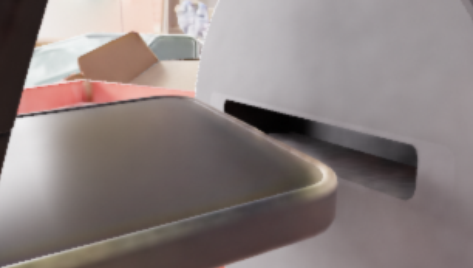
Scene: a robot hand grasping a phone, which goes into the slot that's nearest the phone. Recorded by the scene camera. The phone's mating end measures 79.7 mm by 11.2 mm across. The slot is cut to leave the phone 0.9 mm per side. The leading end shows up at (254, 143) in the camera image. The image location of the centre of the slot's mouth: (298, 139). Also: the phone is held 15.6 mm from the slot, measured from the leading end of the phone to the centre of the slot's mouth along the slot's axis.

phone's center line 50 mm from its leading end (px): (67, 181)
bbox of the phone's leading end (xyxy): [195, 94, 342, 213]
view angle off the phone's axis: 58.0°
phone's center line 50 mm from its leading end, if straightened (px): (67, 159)
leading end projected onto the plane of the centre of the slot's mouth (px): (300, 139)
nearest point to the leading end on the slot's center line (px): (252, 143)

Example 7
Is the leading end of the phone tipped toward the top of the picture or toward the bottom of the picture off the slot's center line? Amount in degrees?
up, 5.6°

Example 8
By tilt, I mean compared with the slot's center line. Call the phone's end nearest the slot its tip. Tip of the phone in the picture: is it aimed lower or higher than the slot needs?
higher

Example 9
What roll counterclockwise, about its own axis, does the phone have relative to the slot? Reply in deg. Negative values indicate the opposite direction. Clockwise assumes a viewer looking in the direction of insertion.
-6.6

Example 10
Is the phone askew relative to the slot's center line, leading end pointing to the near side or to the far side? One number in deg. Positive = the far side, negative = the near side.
-2.2

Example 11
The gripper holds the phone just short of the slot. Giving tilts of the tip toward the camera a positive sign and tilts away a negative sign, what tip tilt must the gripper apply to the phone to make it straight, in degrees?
-2.2°

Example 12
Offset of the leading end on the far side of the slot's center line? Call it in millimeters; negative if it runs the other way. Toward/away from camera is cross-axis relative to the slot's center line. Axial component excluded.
-0.6
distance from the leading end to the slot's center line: 0.7 mm
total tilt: 6.0°
